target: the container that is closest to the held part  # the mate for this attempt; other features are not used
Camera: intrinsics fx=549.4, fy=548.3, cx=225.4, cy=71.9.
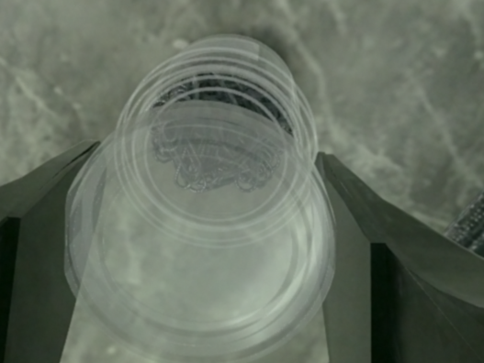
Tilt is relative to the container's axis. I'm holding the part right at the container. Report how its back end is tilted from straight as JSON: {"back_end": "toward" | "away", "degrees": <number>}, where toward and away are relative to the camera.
{"back_end": "toward", "degrees": 3.2}
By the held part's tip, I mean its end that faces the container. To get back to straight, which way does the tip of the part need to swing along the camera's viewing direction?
Toward the camera
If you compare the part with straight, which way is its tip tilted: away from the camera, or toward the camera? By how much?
Away from the camera, 3.2 degrees
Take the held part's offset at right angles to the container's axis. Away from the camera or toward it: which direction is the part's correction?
Toward the camera.
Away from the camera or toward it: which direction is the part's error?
Away from the camera.
